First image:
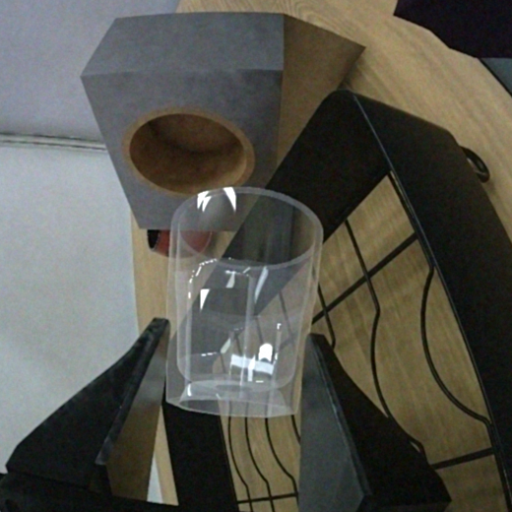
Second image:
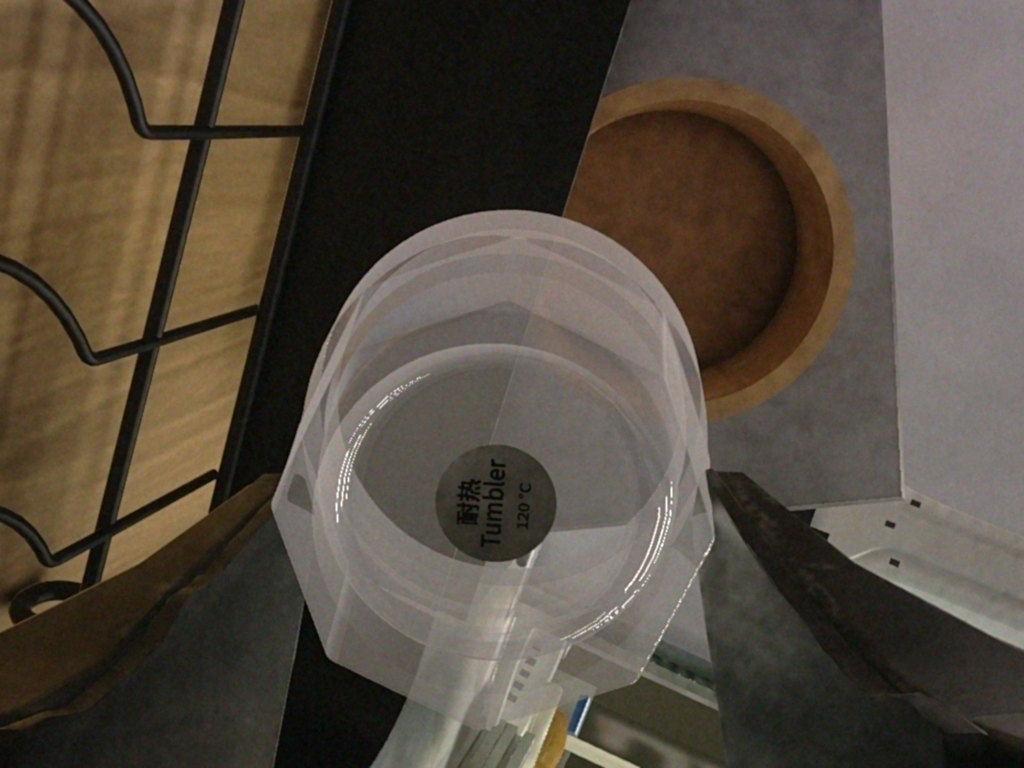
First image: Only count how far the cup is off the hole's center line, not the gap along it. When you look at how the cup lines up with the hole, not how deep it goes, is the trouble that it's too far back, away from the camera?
No

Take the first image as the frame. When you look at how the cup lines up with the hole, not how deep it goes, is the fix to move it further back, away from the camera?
Yes

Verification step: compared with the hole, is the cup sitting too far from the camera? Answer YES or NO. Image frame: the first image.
NO

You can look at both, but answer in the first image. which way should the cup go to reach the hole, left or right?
left

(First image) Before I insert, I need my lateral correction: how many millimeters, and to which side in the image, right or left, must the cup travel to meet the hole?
33.4 mm, left
